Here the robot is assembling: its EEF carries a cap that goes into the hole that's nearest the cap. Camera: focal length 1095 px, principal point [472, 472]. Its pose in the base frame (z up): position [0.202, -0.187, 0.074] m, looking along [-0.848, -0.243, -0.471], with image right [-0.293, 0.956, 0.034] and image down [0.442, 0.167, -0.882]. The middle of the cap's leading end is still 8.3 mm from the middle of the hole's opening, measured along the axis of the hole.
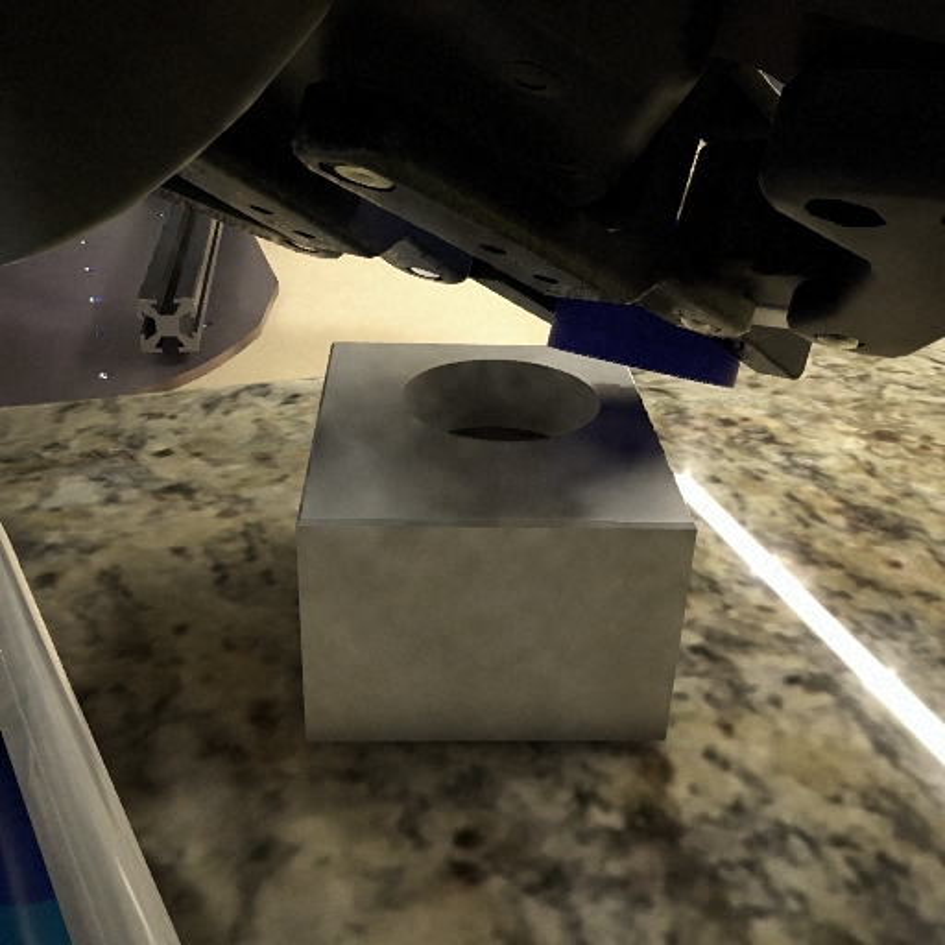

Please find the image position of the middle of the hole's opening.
[500, 397]

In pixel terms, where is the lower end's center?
[638, 367]

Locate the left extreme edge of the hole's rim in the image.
[403, 389]

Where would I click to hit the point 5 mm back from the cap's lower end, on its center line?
[646, 336]

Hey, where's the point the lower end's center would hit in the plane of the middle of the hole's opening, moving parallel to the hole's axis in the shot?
[633, 415]

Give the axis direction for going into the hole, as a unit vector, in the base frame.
[0.00, 0.00, -1.00]

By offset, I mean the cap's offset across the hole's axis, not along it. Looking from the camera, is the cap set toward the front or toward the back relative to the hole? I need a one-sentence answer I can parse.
It is set toward the front.

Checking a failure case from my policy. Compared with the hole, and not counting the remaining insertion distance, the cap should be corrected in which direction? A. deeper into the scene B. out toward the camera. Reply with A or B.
A

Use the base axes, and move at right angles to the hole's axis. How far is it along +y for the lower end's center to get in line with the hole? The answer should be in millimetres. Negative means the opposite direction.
-21.9

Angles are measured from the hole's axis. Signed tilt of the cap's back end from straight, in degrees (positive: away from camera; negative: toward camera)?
+22°

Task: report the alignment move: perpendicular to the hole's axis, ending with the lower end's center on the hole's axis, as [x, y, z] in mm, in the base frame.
[0.9, -21.9, 0.0]

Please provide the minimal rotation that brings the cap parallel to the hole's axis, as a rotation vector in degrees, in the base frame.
[5, 23, 0]

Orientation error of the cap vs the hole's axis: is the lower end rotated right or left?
Left

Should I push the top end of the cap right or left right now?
Left

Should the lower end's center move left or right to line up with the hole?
Left

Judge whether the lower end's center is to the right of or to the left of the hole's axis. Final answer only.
Right
